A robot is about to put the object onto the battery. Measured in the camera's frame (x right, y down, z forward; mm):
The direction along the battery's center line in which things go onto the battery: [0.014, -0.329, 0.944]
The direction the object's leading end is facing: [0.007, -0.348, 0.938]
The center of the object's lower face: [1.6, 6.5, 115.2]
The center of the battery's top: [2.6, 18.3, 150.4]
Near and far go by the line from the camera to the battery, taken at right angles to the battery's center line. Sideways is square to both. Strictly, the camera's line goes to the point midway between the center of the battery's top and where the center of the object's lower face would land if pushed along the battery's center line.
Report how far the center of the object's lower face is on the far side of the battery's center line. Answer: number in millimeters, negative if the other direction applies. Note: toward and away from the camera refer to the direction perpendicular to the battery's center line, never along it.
-22.8
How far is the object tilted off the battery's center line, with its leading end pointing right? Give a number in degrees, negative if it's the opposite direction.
0
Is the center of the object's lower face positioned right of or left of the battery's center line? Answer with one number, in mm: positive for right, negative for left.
-0.4
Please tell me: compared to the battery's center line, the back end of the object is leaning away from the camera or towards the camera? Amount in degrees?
Away, 1 degree
